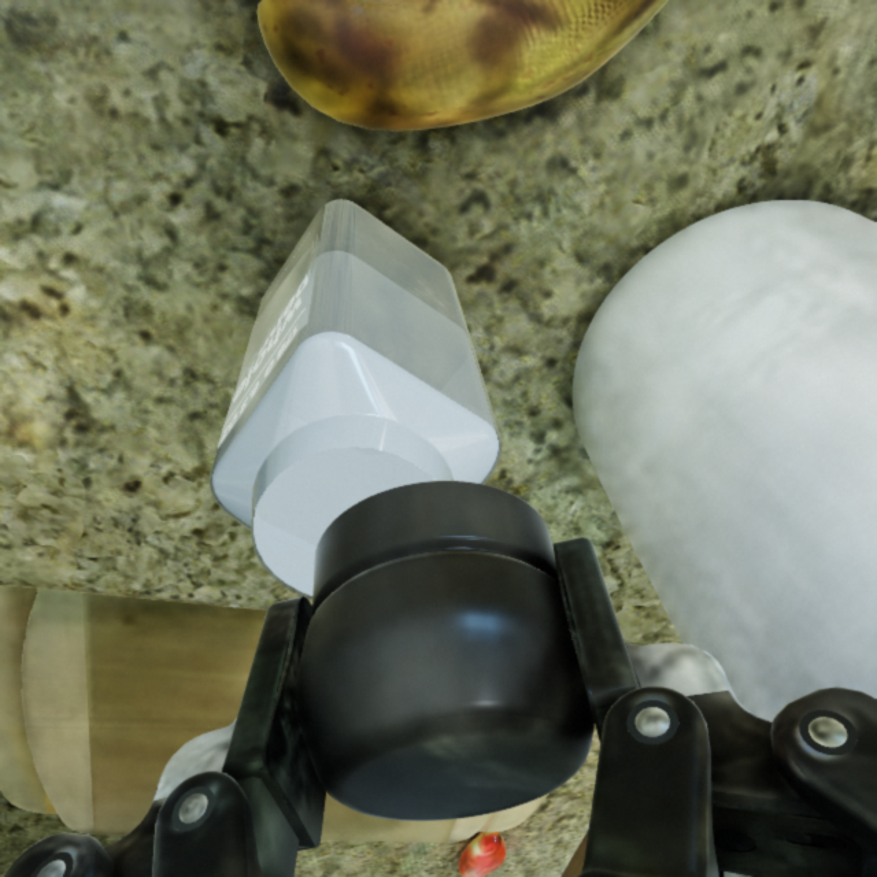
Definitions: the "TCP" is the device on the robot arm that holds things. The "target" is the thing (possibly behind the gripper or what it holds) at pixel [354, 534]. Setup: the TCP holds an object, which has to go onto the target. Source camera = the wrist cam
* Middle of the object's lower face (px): (433, 556)
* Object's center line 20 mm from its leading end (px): (444, 647)
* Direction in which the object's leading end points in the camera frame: [-0.10, -0.72, 0.69]
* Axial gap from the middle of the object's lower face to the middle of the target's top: 6.9 mm
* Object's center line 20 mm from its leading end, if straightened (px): (444, 630)
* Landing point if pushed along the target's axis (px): (430, 534)
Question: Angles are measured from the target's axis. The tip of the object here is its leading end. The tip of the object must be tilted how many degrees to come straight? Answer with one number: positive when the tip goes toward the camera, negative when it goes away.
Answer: -14°
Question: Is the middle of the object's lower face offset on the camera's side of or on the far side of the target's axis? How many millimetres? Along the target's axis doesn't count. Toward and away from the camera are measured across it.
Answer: 1.7 mm to the far side
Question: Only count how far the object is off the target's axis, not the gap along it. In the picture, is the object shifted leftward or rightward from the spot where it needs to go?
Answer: It's shifted rightward.
